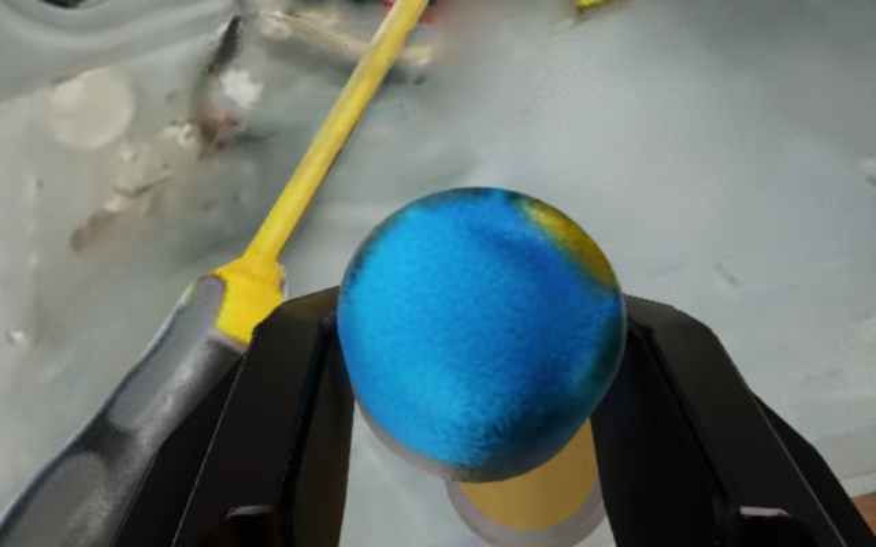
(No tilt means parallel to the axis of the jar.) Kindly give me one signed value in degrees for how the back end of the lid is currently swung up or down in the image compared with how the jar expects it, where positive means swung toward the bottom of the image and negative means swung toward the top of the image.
-8.4°
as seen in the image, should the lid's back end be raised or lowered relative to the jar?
it should be lowered.
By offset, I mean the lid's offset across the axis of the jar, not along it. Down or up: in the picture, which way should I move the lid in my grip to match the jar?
down
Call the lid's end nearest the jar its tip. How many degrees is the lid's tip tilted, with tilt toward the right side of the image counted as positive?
-10.7°
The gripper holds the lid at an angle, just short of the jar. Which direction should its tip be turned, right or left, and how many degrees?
Right, 10.7 degrees
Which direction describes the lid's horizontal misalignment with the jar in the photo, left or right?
Left
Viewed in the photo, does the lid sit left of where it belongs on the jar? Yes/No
Yes
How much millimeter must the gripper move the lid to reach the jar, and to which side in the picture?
5.7 mm to the right
